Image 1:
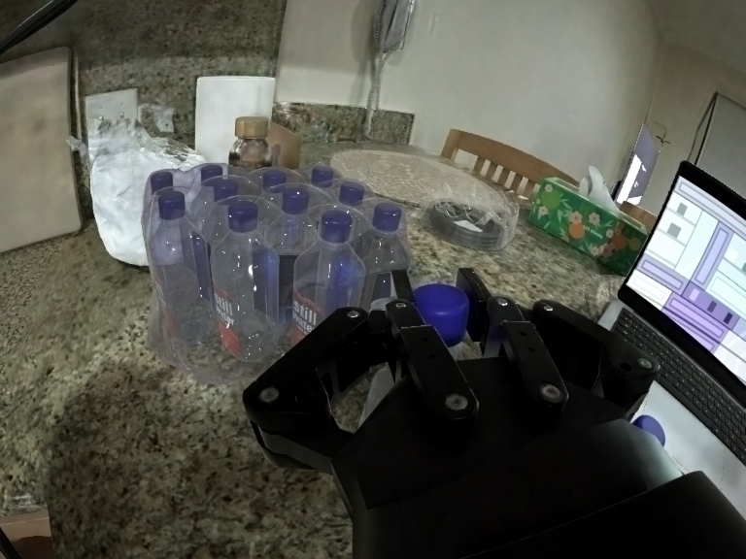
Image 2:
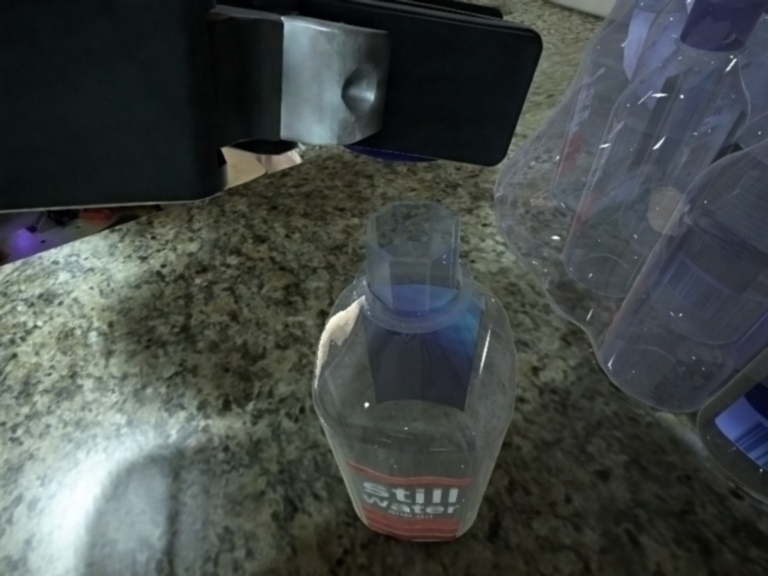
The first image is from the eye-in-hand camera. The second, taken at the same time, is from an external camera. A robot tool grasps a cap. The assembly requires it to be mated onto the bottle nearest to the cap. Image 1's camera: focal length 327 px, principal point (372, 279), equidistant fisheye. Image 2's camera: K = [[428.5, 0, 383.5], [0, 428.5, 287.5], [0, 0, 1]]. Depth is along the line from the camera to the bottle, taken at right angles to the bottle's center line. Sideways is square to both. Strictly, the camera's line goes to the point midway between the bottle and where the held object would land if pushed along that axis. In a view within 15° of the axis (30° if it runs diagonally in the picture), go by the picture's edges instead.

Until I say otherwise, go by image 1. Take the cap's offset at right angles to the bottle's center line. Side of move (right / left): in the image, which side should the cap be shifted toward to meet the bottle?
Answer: Right
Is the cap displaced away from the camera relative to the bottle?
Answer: No
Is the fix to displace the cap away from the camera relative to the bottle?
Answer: Yes
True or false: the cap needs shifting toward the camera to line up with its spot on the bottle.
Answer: False
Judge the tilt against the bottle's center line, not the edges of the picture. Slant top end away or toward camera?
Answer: toward
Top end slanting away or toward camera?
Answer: away
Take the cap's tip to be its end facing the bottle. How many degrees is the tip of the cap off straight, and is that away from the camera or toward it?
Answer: 2°, toward the camera
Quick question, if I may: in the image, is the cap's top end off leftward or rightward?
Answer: It is off 15° leftward.
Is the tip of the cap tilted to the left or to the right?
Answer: The tip is tilted to the right.
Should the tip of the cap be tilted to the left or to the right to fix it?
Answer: The tip should be tilted to the left.
